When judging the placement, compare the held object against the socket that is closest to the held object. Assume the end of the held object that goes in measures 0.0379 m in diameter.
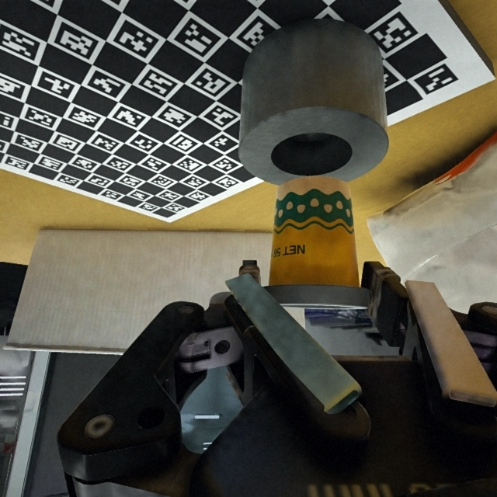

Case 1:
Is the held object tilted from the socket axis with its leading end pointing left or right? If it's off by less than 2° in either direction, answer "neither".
neither

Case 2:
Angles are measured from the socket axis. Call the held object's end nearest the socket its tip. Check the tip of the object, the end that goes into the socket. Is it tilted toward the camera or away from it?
Toward the camera

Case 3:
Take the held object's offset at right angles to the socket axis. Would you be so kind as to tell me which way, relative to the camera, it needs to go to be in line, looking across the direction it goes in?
Toward the camera

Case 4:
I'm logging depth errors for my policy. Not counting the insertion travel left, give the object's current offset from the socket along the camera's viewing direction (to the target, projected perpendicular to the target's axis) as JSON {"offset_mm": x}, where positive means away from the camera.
{"offset_mm": 6.0}

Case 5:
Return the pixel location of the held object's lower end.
[312, 190]

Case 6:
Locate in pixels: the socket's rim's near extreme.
[310, 132]

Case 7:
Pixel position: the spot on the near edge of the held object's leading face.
[312, 175]

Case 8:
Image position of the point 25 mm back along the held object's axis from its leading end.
[312, 239]

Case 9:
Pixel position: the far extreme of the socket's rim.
[311, 175]

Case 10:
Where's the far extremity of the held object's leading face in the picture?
[312, 202]

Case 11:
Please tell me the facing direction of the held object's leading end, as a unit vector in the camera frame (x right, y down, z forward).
[0.03, -0.98, 0.20]

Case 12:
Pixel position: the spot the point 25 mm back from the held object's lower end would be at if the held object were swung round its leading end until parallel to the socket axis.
[313, 238]

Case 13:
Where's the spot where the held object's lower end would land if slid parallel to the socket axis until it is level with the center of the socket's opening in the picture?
[312, 162]

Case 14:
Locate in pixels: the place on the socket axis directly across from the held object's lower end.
[311, 184]
